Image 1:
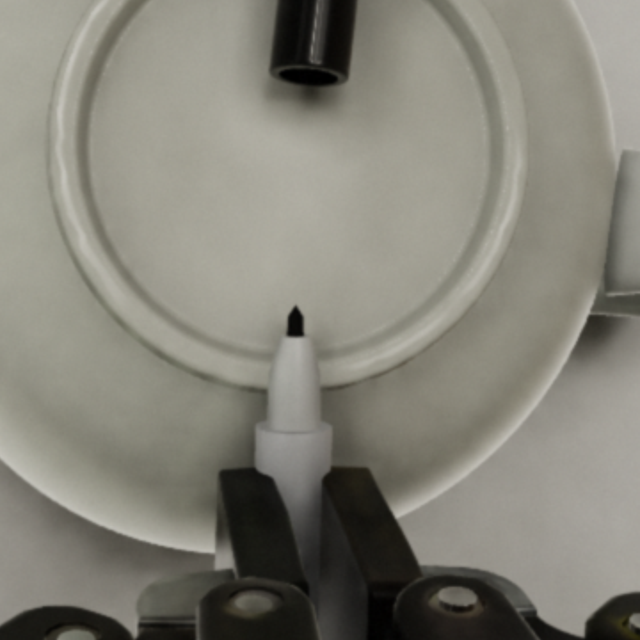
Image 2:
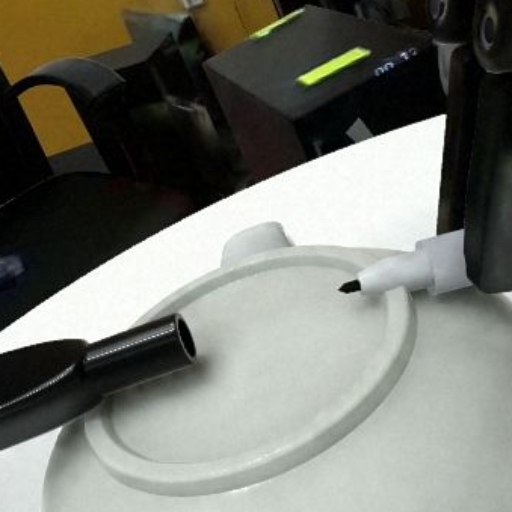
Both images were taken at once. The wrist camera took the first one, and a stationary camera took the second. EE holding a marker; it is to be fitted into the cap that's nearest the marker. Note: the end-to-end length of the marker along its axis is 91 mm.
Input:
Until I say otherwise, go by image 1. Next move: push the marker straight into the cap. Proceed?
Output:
No. Tilt the marker's tail end 6° left and 12° closer to the camera, pivoting on its leading end. Move the marker 0.002 m left and 0.003 m closer to the camera. Then guide it straight in.
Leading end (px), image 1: (295, 304)
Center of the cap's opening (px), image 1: (308, 76)
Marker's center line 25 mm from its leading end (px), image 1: (292, 492)
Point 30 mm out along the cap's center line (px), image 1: (280, 315)
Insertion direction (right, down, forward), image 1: [0.11, -0.99, -0.06]
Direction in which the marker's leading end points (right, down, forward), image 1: [0.00, -0.97, -0.26]
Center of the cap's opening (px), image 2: (186, 337)
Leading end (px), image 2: (337, 290)
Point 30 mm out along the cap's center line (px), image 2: (344, 281)
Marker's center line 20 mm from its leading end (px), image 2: (446, 262)
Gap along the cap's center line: 0.028 m
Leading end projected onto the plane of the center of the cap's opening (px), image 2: (192, 342)
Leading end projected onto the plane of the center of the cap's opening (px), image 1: (321, 84)
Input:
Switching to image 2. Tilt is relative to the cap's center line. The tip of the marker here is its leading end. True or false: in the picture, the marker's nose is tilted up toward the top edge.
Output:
True
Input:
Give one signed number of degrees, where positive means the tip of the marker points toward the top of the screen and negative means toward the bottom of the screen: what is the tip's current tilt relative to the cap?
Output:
5
